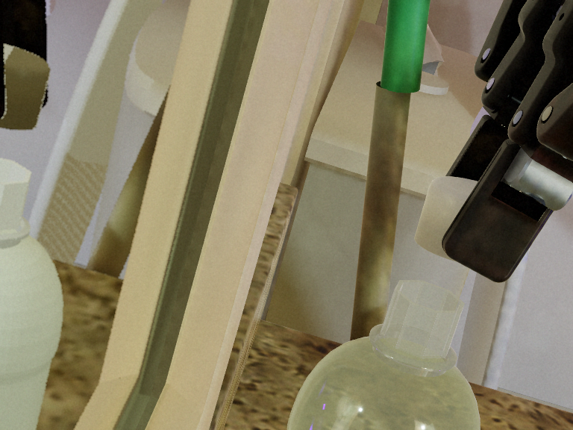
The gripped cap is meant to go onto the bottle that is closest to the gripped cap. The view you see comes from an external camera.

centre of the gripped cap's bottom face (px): [459, 250]
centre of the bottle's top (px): [429, 296]
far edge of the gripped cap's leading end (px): [463, 239]
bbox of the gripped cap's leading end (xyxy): [414, 233, 505, 267]
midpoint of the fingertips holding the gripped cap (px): [461, 251]
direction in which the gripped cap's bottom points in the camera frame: [-0.23, 0.94, 0.26]
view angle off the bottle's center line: 69 degrees
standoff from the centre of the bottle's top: 18 mm
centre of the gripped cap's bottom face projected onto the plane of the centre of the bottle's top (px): [441, 304]

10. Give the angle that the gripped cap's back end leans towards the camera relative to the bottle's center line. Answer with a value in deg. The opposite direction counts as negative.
-5

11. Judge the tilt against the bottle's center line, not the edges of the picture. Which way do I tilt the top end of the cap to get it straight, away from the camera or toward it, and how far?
Toward the camera, 5 degrees

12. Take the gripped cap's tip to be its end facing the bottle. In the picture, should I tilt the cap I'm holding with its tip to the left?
Yes

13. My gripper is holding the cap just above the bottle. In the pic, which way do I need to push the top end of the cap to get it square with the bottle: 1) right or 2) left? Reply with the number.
1

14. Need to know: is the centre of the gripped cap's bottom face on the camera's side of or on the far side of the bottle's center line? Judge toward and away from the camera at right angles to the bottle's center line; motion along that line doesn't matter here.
camera's side

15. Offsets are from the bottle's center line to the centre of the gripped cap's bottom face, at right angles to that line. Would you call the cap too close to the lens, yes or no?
Yes
